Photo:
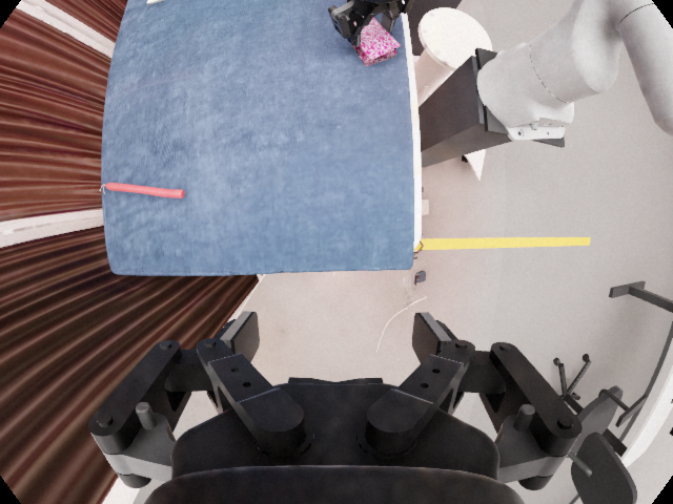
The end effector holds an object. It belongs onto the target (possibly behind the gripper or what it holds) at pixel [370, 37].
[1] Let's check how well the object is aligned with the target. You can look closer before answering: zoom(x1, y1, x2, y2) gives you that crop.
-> zoom(310, 0, 420, 110)
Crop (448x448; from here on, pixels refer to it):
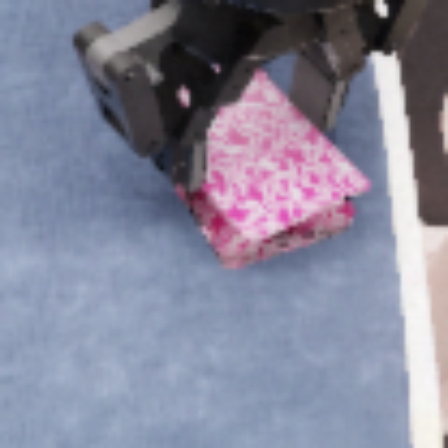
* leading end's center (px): [248, 147]
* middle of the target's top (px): [246, 153]
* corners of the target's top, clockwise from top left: [134, 99], [260, 63], [359, 215], [229, 254]
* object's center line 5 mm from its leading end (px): [248, 140]
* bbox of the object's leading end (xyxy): [124, 61, 373, 245]
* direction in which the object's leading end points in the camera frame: [0.06, -0.08, 0.99]
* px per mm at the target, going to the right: 2.5
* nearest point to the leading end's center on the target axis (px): [248, 146]
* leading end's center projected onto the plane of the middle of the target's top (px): [246, 154]

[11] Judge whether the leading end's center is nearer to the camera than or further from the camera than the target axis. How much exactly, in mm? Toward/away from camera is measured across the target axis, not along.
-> Unclear from this view: somewhere between 3.0 mm nearer and 8.0 mm further. A closer look or another angle would help.

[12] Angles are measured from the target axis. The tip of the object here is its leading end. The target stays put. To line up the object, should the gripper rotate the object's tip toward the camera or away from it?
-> Rotate the tip 5° away from the camera.

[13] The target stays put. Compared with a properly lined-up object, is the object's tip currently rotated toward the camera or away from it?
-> The tip is rotated 5° toward the camera.

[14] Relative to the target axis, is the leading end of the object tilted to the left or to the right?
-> right

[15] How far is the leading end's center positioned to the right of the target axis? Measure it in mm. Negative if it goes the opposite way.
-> 0.1

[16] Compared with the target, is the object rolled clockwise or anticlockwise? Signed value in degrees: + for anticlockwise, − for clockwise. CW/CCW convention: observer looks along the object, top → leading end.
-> 10

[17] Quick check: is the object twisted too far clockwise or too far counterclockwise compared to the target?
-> counterclockwise
